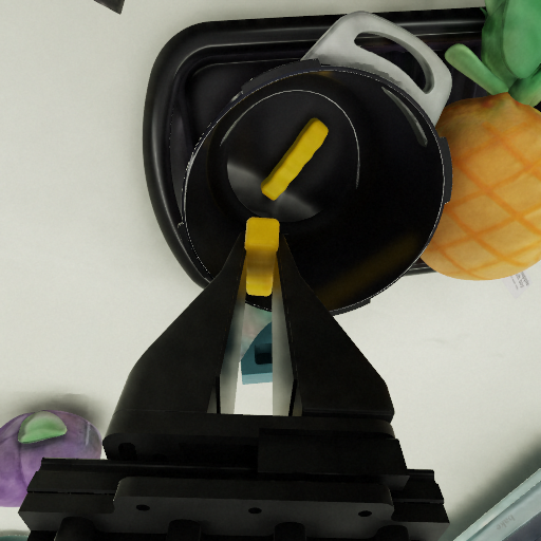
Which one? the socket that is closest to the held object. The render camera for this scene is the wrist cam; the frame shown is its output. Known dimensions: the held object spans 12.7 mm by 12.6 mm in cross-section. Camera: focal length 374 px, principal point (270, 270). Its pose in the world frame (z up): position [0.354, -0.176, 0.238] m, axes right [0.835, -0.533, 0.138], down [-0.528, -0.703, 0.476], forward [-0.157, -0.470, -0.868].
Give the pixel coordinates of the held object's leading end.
(259, 285)
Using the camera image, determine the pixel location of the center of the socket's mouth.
(264, 353)
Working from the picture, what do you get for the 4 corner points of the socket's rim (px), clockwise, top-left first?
(253, 344), (273, 342), (275, 363), (255, 364)
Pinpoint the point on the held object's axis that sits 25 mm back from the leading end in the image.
(260, 263)
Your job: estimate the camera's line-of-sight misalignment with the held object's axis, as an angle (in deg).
21.1
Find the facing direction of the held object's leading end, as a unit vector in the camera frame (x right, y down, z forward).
[-0.05, 0.40, 0.92]
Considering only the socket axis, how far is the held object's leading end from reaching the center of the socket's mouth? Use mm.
Can't tell exactly when looking along the axis: roughly 68 to 95 mm. A side view would help.
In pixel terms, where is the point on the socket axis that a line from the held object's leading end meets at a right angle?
(272, 308)
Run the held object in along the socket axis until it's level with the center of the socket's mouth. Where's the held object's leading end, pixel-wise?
(255, 336)
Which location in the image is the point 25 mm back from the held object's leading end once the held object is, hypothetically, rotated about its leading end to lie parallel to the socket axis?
(260, 261)
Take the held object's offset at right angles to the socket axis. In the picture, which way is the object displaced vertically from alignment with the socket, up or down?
Up
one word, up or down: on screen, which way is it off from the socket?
up
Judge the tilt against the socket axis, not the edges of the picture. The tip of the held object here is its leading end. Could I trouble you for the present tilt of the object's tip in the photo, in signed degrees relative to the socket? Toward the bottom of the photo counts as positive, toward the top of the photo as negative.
-2.7°
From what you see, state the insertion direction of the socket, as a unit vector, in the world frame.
[-0.42, -0.70, -0.58]
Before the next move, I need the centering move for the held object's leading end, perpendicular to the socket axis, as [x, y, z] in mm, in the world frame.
[0.5, -8.6, 10.1]
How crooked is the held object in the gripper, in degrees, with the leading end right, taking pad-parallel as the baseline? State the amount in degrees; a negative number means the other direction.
0.3
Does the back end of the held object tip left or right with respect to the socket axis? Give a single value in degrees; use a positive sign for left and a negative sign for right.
0.5
